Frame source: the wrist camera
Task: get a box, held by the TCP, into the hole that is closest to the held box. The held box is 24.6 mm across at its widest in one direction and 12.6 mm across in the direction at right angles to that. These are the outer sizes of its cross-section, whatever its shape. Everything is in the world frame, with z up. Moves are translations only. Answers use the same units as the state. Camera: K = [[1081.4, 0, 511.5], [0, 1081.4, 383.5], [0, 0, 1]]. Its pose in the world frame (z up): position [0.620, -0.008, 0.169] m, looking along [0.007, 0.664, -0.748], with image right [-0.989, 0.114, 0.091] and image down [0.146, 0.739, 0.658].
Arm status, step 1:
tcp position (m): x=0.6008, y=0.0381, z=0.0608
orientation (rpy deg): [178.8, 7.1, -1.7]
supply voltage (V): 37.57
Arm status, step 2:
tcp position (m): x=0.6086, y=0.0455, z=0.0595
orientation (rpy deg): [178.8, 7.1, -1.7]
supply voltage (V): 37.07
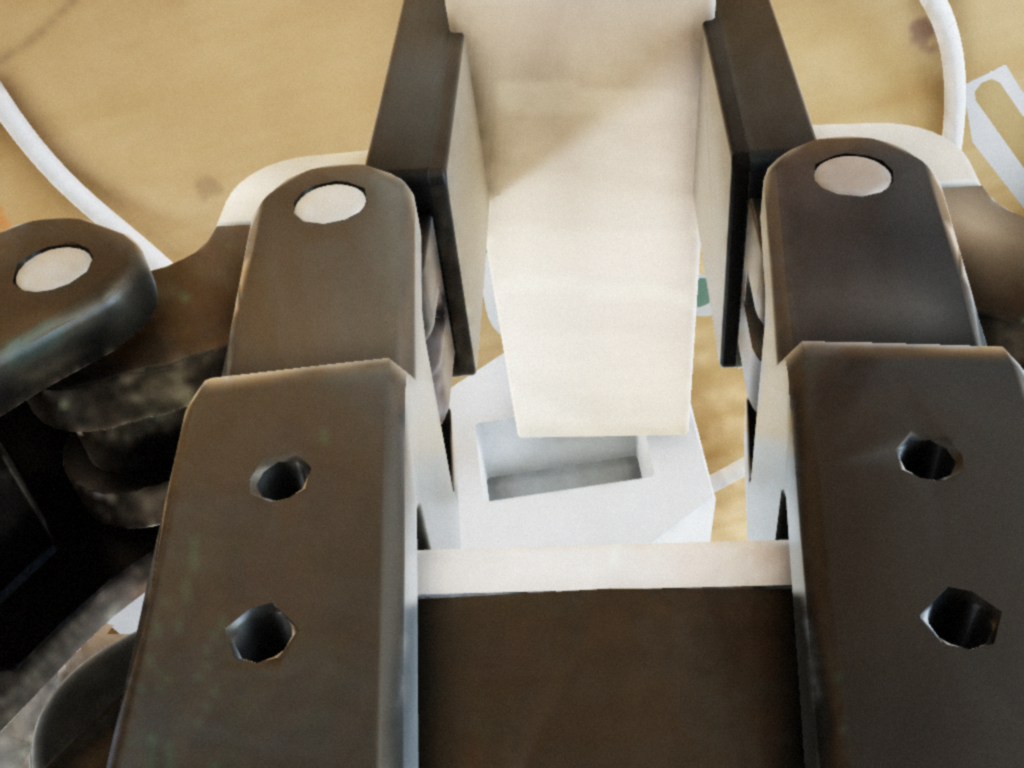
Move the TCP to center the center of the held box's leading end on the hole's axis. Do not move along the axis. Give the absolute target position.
x=0.6152, y=0.0457, z=0.0603
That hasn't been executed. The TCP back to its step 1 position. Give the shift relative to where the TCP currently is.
x=-0.0078, y=-0.0074, z=0.0013
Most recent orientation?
[178.8, 7.1, -1.7]
